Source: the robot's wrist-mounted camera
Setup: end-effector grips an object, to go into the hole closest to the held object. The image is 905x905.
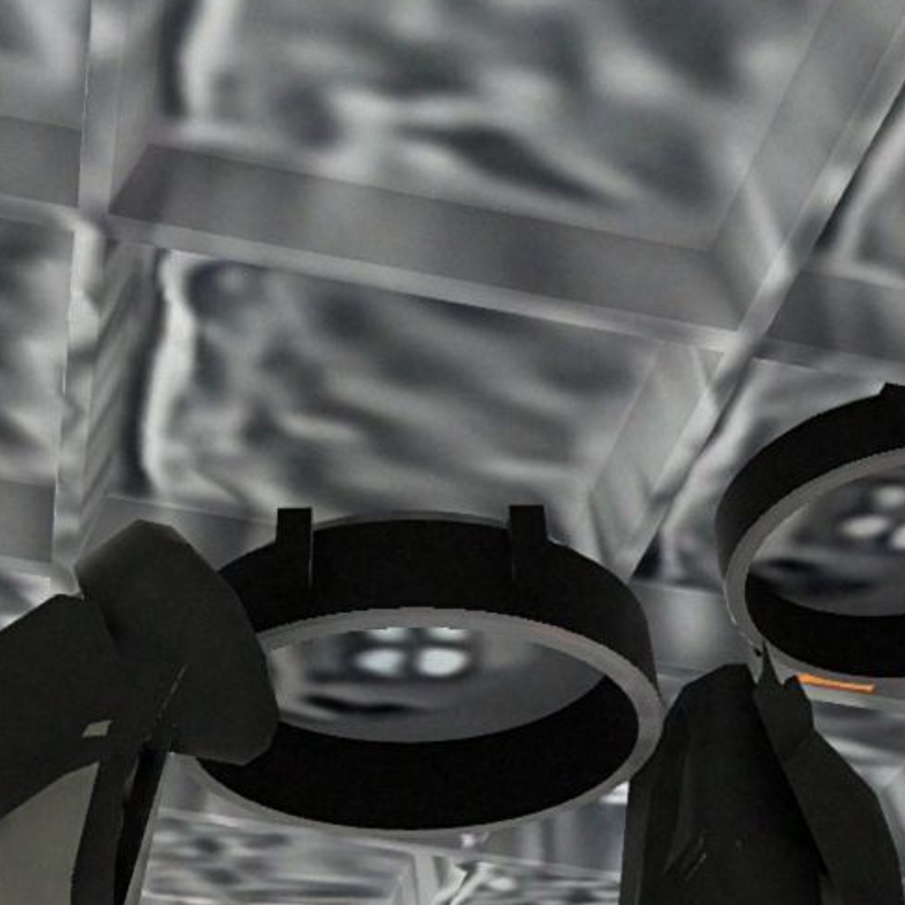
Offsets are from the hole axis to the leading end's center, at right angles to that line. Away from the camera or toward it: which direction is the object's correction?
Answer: Away from the camera.

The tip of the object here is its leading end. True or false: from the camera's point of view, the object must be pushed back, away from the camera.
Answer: True

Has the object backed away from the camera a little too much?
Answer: No

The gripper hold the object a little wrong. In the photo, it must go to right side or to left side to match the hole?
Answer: Left side

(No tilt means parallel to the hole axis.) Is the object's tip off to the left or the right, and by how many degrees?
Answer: The left, 2°

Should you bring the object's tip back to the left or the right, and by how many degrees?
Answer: The right, 2°

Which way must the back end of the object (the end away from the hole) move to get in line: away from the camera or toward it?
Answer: Toward it
